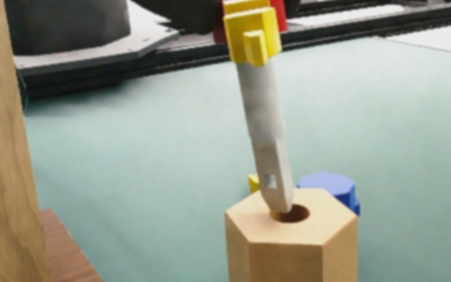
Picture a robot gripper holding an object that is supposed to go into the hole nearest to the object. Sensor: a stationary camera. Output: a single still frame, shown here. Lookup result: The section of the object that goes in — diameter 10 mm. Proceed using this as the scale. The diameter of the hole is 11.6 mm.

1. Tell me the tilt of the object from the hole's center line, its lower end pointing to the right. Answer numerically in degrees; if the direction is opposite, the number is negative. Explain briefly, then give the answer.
Lower end at (280, 210)
50 mm back along its center line: (249, 34)
If it were straight, that would be at (273, 33)
The difference has a component of 24.8 px to the left
At about 3.88 px/mm, that's 24.8 / 3.88 = 6.4 mm
Its rear end leans asin(6.4 / 50) = 7° that way, so its lower end points to the right
=> 7

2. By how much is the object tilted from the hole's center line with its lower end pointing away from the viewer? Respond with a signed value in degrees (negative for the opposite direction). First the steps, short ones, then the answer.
If it were straight, the object would be seen about 62° from end-on
It's seen about 67° from end-on
Its rear end leans 67 - 62 = 5° away from the viewer, so its lower end points toward the viewer
=> -5

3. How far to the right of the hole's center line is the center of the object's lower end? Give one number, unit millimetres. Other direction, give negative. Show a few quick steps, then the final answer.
Lower end at (280, 210), hole at (289, 213)
Gap along the axis ≈ 1.4 mm
Pushed straight in, it lands at (280, 215)
Its miss has a component of 8.6 px to the left
Scale that way ≈ 3.58 px/mm
Offset = 8.6 / 3.58 = 2.4 mm
=> -2.4

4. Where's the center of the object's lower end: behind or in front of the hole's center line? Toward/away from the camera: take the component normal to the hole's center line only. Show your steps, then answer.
Lower end at (280, 210), hole at (289, 213)
Gap along the axis ≈ 1.4 mm
Pushed straight in, it lands at (280, 215)
Its miss has a component of 2.1 px toward the viewer
Scale that way ≈ 1.73 px/mm
Offset = 2.1 / 1.73 = 1.2 mm
=> In front
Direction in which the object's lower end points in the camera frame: [0.18, 0.97, 0.19]
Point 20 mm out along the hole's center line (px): (287, 146)
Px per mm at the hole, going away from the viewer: 1.7
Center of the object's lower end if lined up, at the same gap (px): (289, 208)
